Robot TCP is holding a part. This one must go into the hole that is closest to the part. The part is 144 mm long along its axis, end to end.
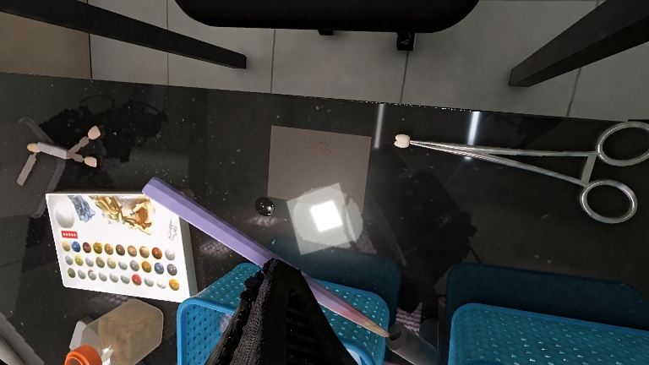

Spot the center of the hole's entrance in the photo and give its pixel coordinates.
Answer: (395, 336)
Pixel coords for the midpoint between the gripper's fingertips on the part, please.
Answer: (277, 269)
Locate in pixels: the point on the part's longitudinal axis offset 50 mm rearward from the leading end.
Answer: (324, 295)
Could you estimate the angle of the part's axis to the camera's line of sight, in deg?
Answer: 43°
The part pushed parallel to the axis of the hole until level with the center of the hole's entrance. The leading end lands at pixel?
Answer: (389, 337)
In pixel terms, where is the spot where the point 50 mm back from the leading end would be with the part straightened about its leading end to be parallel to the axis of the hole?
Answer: (325, 294)
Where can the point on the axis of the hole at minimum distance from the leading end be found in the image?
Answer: (394, 335)
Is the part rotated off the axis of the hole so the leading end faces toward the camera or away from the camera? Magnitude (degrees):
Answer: 0°
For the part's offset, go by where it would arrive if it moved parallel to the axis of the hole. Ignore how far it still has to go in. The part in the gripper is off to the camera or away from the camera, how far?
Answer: Away from the camera, 3.5 mm.
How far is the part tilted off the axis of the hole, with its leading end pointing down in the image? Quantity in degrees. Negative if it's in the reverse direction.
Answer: -1
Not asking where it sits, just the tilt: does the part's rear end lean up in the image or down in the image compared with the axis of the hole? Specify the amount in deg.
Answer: Down, 1°
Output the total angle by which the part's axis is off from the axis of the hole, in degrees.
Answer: 1°
